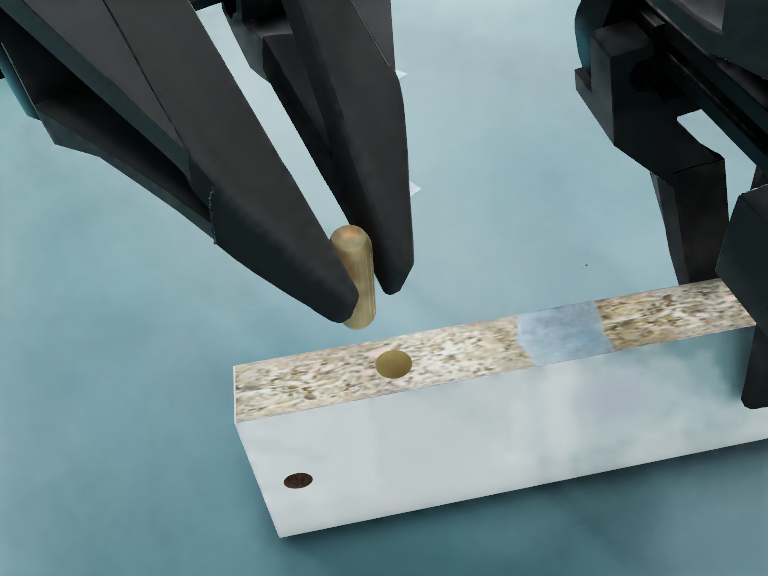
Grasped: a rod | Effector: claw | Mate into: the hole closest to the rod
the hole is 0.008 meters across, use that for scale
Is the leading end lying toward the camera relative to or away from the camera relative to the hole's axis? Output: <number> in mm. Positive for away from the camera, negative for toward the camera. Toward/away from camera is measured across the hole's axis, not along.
-0.3
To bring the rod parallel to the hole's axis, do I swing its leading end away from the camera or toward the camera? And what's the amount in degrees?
10° toward
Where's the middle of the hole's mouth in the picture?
[393, 364]
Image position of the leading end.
[357, 317]
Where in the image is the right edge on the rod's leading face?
[375, 316]
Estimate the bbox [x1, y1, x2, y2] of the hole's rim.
[375, 350, 412, 378]
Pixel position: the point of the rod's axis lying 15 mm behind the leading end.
[352, 272]
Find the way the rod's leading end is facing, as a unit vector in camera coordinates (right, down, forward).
[0.03, 0.59, 0.81]
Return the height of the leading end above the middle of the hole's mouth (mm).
16.1
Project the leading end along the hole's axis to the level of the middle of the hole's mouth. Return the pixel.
[363, 368]
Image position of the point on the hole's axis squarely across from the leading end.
[390, 313]
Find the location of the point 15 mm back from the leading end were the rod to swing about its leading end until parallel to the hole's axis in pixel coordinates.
[351, 262]
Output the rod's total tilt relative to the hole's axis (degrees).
10
